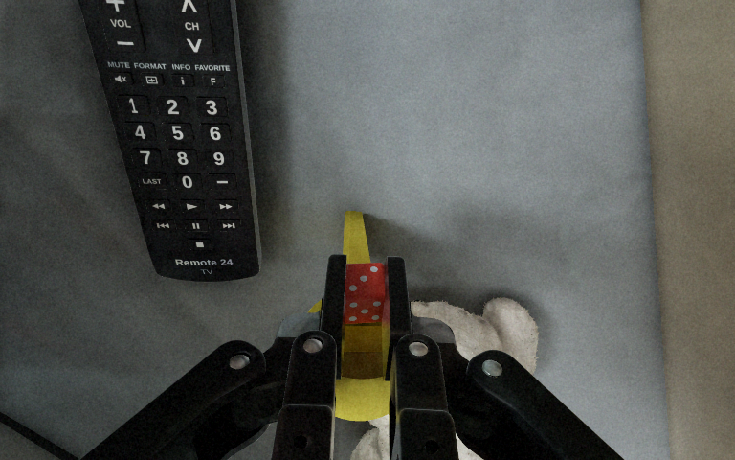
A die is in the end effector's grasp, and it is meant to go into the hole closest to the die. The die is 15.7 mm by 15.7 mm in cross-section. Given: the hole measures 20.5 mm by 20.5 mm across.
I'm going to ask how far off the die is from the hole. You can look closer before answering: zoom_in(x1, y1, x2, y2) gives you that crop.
zoom_in(310, 240, 440, 370)
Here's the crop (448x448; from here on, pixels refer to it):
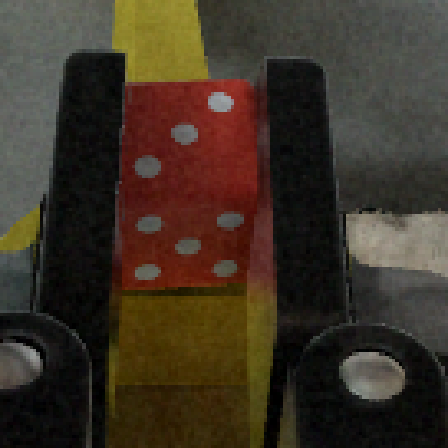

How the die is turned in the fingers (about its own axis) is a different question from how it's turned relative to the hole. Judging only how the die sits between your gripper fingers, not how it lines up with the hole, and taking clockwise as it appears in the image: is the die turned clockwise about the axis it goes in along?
No

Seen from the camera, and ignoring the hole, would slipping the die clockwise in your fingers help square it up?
Yes

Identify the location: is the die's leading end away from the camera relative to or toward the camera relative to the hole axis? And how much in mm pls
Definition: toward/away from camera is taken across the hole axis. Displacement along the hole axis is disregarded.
Away, 2.3 mm

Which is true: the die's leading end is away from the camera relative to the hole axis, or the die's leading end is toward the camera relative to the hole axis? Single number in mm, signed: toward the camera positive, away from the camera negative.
-2.3

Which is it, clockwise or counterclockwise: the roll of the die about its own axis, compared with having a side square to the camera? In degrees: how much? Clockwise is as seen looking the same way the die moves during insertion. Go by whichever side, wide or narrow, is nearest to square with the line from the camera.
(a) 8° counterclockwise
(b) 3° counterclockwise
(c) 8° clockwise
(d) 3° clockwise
a

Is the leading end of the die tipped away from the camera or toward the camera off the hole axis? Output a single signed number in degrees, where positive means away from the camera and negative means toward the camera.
8

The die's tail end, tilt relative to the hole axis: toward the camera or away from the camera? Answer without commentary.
Toward

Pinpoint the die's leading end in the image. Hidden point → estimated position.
(178, 230)

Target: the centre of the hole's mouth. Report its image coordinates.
(175, 308)

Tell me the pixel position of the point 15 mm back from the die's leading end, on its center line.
(184, 138)

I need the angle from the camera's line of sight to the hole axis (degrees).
42°

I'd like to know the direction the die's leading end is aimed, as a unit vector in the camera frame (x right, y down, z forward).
[-0.05, 0.72, 0.69]

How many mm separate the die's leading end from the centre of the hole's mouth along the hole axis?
9.4 mm

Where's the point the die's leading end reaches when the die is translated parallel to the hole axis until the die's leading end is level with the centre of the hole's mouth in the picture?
(174, 292)
